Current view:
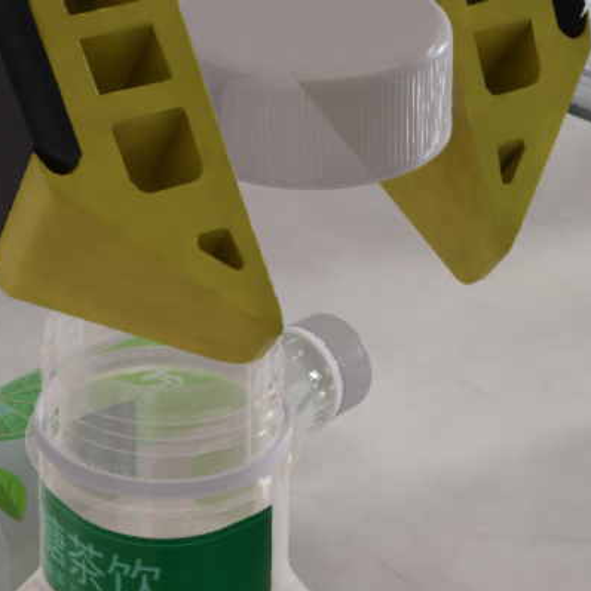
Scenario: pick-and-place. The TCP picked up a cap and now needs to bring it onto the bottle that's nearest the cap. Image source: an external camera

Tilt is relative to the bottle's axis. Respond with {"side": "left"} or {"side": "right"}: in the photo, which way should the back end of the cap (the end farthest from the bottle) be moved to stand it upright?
{"side": "right"}
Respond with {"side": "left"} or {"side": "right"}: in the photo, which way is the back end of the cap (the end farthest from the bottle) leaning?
{"side": "left"}
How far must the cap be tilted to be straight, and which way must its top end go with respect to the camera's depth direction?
2 degrees, top end away from the camera
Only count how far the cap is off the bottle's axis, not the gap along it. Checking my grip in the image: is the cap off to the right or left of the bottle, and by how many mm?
Right, 21 mm
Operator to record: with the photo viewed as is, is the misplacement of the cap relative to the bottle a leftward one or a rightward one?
Rightward
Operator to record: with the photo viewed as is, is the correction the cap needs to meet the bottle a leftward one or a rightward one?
Leftward
